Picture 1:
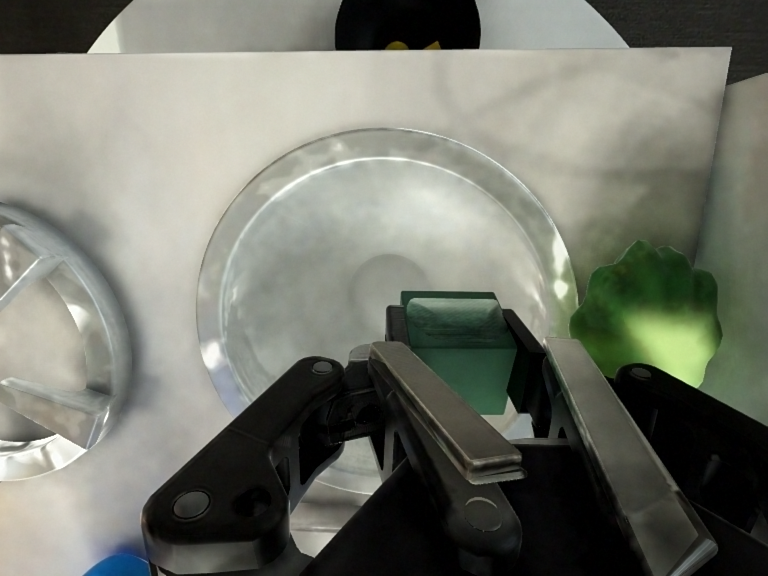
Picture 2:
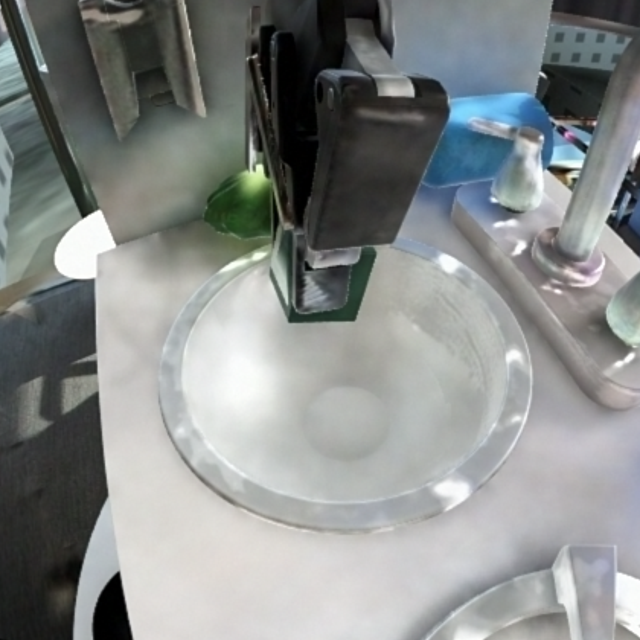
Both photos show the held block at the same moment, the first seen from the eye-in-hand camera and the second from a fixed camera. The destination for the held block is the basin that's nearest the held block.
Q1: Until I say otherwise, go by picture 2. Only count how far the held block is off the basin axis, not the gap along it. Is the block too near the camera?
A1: No
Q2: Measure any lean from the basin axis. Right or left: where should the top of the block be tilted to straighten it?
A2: left
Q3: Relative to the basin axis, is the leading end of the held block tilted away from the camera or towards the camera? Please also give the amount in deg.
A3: 10° towards
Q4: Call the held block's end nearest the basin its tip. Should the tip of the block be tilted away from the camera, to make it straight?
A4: Yes
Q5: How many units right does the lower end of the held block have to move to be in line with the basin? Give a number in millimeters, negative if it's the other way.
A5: +13.6
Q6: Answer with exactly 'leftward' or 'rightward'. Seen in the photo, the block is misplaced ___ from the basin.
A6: leftward
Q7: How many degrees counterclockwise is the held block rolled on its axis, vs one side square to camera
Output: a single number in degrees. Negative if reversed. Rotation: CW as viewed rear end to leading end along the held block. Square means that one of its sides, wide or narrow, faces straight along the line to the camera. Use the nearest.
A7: +24
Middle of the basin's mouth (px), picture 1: (381, 330)
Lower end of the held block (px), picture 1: (443, 322)
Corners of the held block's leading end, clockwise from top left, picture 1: (400, 289), (494, 290), (483, 353), (396, 352)
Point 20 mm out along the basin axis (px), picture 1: (378, 347)
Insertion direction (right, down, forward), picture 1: [0.07, -0.23, 0.97]
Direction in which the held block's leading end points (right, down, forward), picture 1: [-0.02, -0.50, 0.86]
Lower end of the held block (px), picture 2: (310, 297)
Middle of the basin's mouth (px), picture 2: (344, 345)
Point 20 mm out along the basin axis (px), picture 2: (343, 313)
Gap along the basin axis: 7.2 mm
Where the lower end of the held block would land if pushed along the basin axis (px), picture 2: (311, 309)
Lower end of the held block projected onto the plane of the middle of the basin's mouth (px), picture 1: (442, 317)
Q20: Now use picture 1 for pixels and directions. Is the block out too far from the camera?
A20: No
